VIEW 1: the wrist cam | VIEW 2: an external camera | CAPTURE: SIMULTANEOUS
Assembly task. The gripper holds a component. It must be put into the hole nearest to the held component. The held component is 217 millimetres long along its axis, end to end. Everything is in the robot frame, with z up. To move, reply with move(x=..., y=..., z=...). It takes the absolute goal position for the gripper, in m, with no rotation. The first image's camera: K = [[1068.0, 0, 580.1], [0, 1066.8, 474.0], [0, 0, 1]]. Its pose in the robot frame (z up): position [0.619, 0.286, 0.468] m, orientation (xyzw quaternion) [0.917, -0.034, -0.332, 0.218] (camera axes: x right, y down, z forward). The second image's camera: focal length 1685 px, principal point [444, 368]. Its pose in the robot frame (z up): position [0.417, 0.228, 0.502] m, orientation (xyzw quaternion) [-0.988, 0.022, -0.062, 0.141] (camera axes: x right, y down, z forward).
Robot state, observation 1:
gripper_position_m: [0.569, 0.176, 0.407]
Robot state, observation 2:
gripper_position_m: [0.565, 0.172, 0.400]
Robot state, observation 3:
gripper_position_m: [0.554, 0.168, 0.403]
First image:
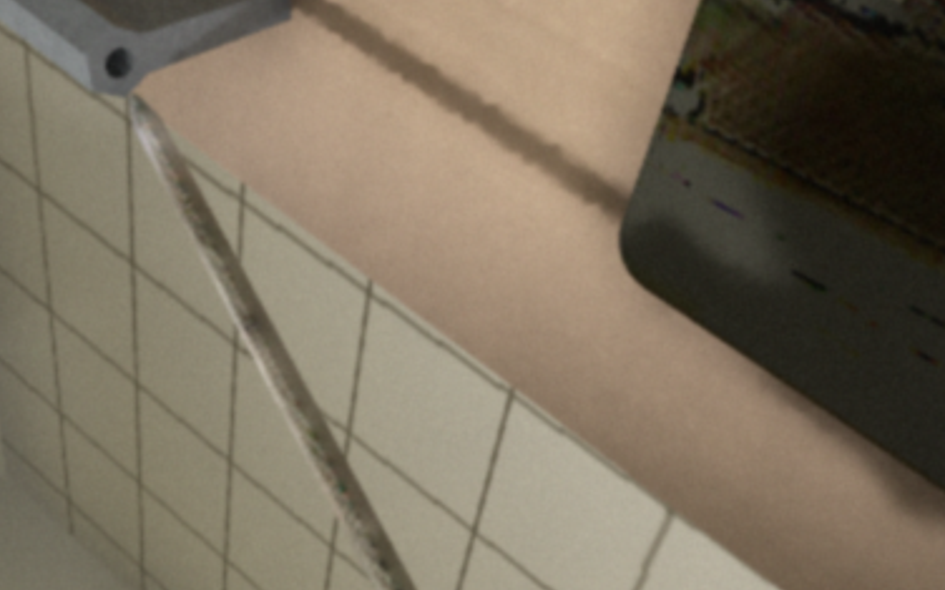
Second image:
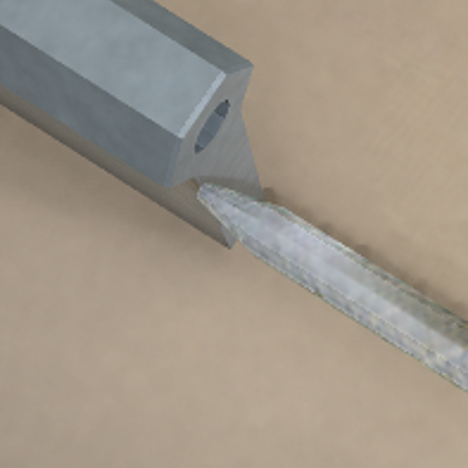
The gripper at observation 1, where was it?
[0.569, 0.176, 0.407]
